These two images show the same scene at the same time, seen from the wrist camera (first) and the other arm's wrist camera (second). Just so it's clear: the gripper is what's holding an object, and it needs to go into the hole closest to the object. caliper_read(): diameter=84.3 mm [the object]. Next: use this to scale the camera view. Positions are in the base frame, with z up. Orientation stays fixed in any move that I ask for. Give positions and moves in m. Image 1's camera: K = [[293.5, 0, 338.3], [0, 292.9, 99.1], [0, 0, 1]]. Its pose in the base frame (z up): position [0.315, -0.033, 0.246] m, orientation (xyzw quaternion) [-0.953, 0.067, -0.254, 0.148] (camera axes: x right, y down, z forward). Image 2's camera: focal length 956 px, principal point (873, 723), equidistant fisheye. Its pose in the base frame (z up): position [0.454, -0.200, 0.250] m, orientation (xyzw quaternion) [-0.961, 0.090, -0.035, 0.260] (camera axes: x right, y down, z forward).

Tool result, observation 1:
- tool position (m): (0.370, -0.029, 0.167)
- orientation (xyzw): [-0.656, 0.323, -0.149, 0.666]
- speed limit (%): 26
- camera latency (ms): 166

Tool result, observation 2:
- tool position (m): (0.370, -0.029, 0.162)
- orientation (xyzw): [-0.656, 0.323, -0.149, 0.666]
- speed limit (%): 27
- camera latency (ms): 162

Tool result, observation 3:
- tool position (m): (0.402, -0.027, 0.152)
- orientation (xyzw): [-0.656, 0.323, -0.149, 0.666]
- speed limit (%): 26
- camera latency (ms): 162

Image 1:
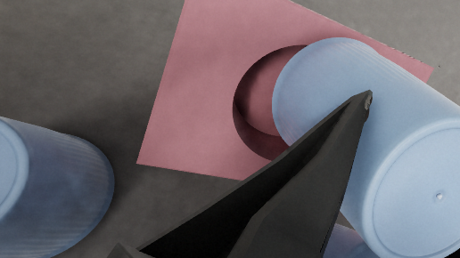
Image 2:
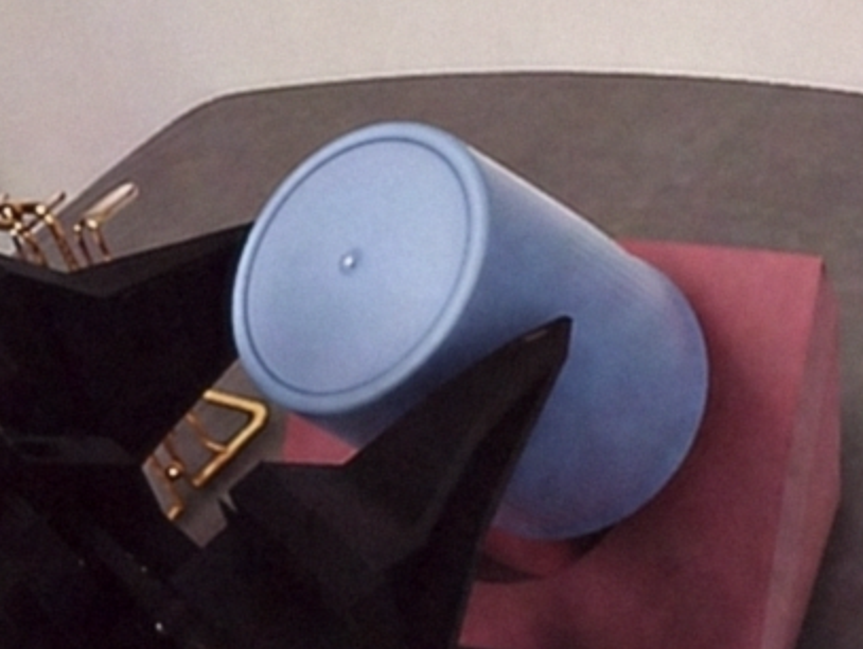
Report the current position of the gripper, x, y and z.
(0.402, -0.027, 0.152)
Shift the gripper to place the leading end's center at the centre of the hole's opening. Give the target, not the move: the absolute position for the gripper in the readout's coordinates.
(0.382, -0.027, 0.139)
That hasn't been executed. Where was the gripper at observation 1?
(0.370, -0.029, 0.167)
